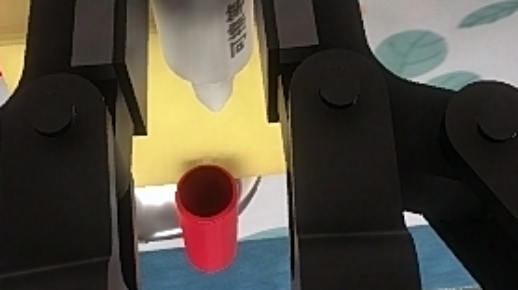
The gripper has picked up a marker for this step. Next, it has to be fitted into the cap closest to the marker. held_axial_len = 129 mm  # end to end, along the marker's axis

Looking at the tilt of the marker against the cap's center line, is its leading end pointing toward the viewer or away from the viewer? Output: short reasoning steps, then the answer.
Leading end at (215, 106)
30 mm back along its center line: (206, 33)
If it were straight, that would be at (211, 26)
The difference has a component of 6.3 px toward the viewer
At about 4.36 px/mm, that's 6.3 / 4.36 = 1.4 mm
Its back end leans asin(1.4 / 30) = 3° that way, so its leading end points away from the viewer
Answer: Away

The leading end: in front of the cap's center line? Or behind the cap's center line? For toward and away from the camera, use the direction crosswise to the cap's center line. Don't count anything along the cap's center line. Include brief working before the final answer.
Leading end at (215, 106), cap at (206, 191)
Gap along the axis ≈ 34.2 mm
Pushed straight in, it lands at (220, 175)
Its miss has a component of 14.7 px away from the viewer
Scale that way ≈ 3.77 px/mm
Offset = 14.7 / 3.77 = 3.9 mm
Answer: Behind

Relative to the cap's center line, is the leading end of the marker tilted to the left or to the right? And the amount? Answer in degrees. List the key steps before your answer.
Leading end at (215, 106)
30 mm back along its center line: (206, 33)
If it were straight, that would be at (211, 26)
The difference has a component of 4.6 px to the left
At about 5.38 px/mm, that's 4.6 / 5.38 = 0.9 mm
Its back end leans asin(0.9 / 30) = 2° that way, so its leading end points to the right
Answer: Right, 2 degrees

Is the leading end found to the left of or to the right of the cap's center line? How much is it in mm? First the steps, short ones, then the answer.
Leading end at (215, 106), cap at (206, 191)
Gap along the axis ≈ 34.2 mm
Pushed straight in, it lands at (220, 175)
Its miss has a component of 15.0 px to the right
Scale that way ≈ 4.07 px/mm
Offset = 15.0 / 4.07 = 3.7 mm
Answer: Right, 3.7 mm
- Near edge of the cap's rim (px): (208, 217)
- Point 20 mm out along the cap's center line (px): (202, 154)
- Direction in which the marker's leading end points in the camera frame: [-0.03, 0.59, 0.81]
